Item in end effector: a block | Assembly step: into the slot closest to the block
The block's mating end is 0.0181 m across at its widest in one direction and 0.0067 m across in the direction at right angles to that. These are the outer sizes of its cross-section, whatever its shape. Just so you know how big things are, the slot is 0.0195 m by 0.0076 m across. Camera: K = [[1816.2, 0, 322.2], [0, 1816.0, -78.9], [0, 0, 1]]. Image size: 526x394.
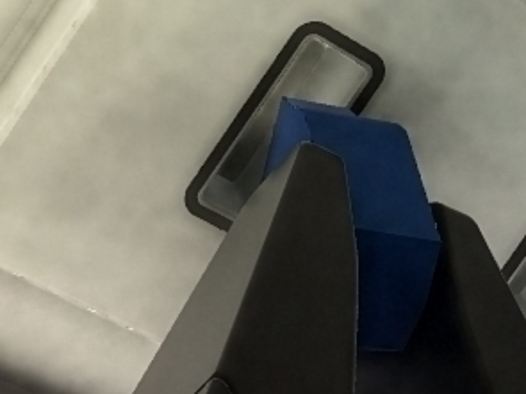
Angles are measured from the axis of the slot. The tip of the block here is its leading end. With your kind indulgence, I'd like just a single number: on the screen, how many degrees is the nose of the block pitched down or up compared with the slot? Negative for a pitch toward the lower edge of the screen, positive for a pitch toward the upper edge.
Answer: -9°
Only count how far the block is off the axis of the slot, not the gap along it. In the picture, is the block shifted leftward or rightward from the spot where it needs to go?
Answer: It's shifted leftward.
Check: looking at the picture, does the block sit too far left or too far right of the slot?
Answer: Too far left
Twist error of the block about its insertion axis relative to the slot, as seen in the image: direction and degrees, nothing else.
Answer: counterclockwise 19°
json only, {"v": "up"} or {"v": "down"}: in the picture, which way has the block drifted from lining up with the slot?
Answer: {"v": "down"}
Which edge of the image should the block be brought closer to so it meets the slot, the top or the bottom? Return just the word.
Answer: top
